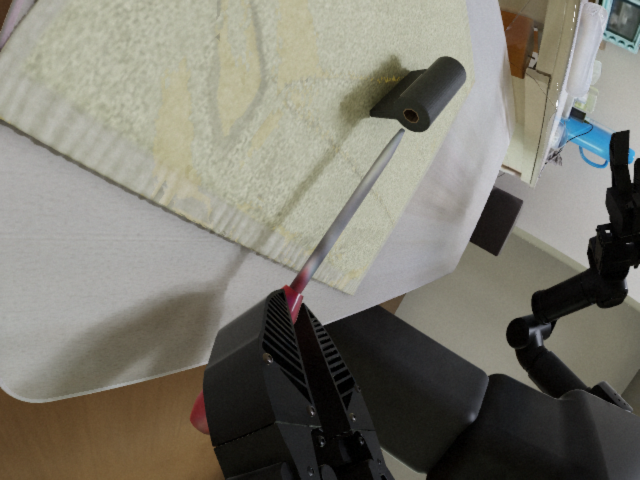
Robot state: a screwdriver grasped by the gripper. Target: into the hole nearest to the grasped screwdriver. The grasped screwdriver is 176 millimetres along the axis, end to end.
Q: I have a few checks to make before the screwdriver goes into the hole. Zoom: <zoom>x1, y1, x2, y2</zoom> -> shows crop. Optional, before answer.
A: <zoom>350, 80, 450, 180</zoom>
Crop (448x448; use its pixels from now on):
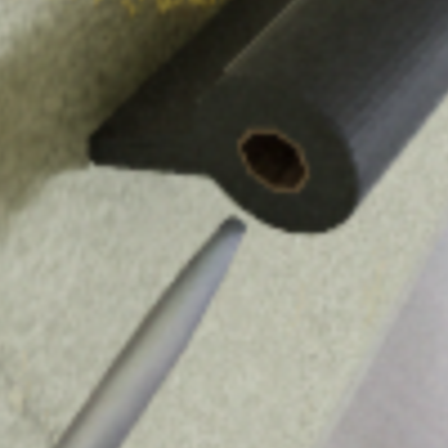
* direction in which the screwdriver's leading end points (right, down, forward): [0.56, -0.81, 0.17]
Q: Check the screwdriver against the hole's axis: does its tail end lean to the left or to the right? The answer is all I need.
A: right
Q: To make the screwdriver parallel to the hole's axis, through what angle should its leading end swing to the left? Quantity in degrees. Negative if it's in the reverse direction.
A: -6
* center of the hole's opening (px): (273, 159)
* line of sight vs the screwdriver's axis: 55°
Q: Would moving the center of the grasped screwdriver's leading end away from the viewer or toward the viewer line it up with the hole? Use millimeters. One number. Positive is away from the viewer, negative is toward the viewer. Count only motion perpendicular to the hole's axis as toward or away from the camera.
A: -9.8
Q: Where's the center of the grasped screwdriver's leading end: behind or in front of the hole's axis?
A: behind
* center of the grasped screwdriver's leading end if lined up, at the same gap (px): (262, 171)
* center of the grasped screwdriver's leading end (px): (238, 222)
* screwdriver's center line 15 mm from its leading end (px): (176, 312)
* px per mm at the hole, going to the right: 9.1
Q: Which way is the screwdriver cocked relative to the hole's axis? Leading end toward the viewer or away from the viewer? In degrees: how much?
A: 5° toward
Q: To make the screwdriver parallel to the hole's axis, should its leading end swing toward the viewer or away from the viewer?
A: away
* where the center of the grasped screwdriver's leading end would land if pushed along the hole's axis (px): (248, 210)
